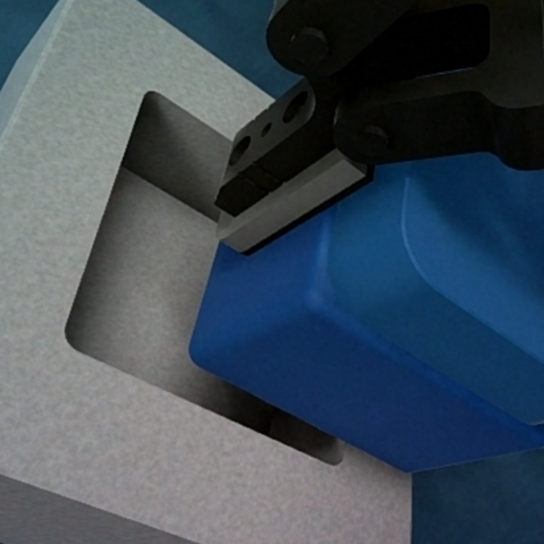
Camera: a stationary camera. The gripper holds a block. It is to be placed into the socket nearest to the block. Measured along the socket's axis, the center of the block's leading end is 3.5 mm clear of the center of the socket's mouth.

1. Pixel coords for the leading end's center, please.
(331, 296)
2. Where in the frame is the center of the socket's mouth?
(242, 272)
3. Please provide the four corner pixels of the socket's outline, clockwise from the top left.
(147, 85), (360, 226), (342, 470), (59, 343)
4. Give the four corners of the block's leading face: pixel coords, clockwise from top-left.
(253, 121), (434, 251), (413, 477), (183, 360)
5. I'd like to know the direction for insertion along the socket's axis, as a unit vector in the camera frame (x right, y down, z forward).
[-0.63, 0.39, 0.67]
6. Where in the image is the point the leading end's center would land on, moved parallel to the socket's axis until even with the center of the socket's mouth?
(321, 301)
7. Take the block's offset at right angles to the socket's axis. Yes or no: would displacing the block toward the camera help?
Yes
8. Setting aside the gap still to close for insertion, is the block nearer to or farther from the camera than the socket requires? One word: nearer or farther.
farther
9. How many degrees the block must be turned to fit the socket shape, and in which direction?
2° counterclockwise
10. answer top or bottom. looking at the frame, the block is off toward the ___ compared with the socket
bottom
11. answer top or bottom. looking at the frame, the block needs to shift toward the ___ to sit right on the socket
top
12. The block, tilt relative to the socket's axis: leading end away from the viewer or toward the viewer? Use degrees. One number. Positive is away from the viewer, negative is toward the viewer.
3
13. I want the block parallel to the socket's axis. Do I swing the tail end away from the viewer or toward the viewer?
away
